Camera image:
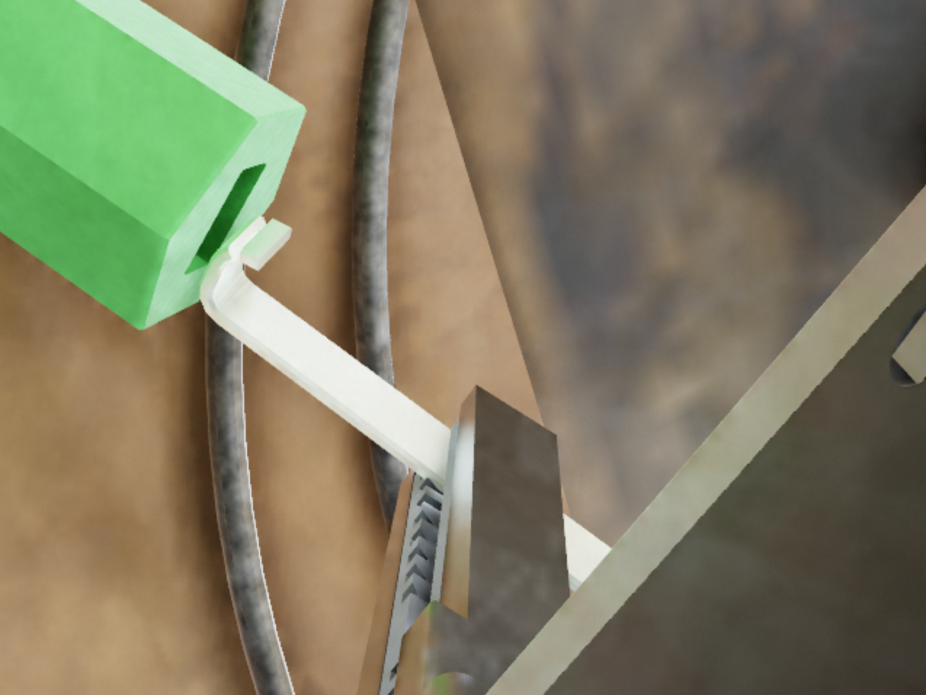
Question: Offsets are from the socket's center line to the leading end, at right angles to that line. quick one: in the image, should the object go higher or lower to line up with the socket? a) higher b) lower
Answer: a
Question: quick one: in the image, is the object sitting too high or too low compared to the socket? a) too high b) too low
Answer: b
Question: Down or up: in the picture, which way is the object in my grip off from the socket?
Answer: down
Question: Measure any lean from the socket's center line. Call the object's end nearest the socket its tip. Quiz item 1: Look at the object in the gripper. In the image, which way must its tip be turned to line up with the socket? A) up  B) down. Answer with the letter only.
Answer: B
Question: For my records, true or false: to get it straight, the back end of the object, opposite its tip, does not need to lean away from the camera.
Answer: True
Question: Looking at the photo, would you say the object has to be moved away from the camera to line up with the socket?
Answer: No
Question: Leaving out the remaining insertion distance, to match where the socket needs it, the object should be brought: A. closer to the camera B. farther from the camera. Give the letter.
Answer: A
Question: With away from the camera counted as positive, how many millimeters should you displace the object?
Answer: -4.8 mm
